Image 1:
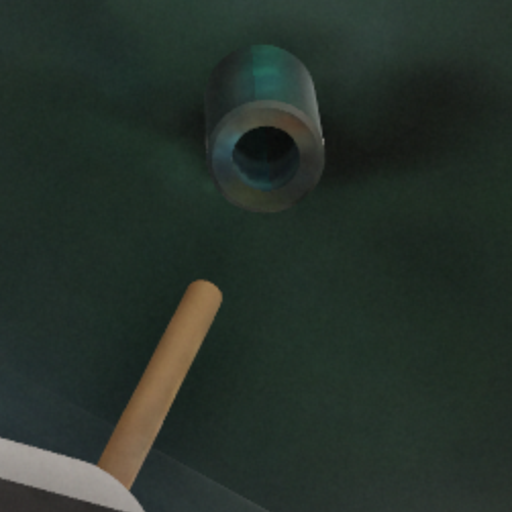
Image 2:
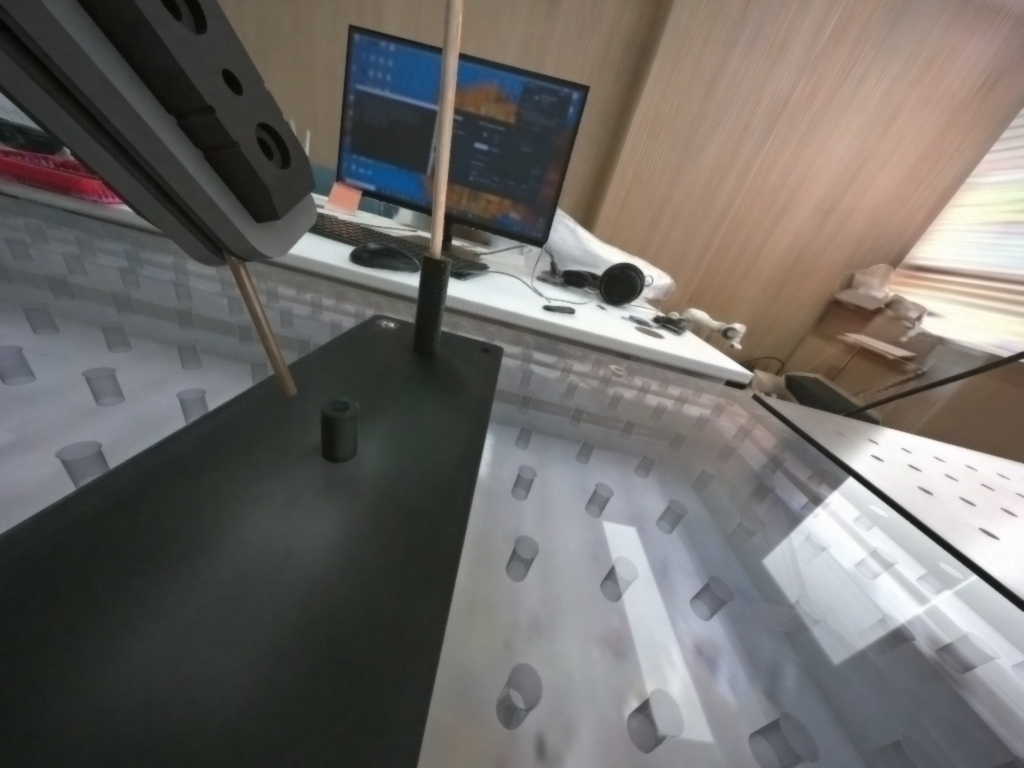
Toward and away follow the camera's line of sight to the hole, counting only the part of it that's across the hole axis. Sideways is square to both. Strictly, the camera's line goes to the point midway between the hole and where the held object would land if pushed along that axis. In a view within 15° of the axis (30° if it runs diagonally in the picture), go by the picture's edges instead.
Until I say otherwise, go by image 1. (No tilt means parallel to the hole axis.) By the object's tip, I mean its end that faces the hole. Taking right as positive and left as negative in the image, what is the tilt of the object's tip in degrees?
18°
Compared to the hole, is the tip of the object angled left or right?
Right.
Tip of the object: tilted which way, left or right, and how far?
18° to the right
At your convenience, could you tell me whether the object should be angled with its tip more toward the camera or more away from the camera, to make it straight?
Away
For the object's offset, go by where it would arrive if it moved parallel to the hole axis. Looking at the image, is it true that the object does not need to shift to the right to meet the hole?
No
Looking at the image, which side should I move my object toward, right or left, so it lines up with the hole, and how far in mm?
Right, 4.6 mm
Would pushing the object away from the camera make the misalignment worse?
Yes
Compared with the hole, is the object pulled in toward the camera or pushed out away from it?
Pushed out
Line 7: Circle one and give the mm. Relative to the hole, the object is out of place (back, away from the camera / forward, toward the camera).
Back, away from the camera, 8.8 mm
